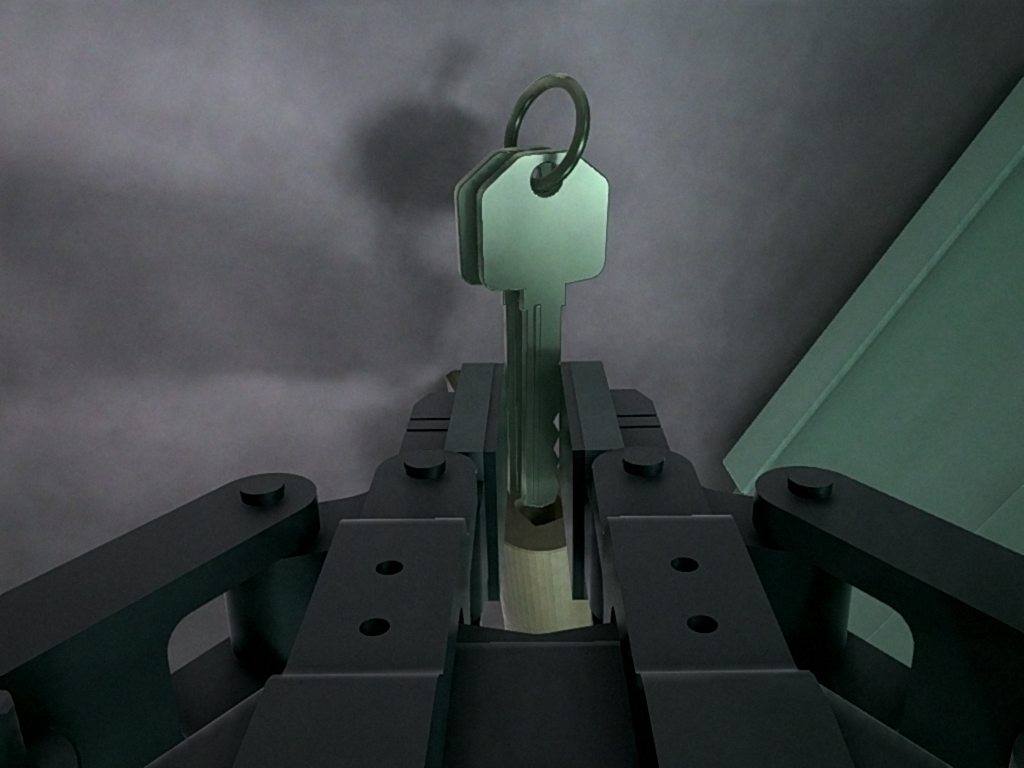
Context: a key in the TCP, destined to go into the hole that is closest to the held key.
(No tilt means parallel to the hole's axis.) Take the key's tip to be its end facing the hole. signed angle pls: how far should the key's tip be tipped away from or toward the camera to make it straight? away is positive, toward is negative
+16°
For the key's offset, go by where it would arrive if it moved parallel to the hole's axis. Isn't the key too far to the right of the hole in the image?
No
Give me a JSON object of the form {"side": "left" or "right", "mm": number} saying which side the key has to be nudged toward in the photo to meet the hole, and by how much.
{"side": "right", "mm": 2}
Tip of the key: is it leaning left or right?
Left.
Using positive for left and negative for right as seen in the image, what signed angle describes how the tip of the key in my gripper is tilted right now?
5°
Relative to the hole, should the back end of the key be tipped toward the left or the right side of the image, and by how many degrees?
Toward the left side, 5 degrees
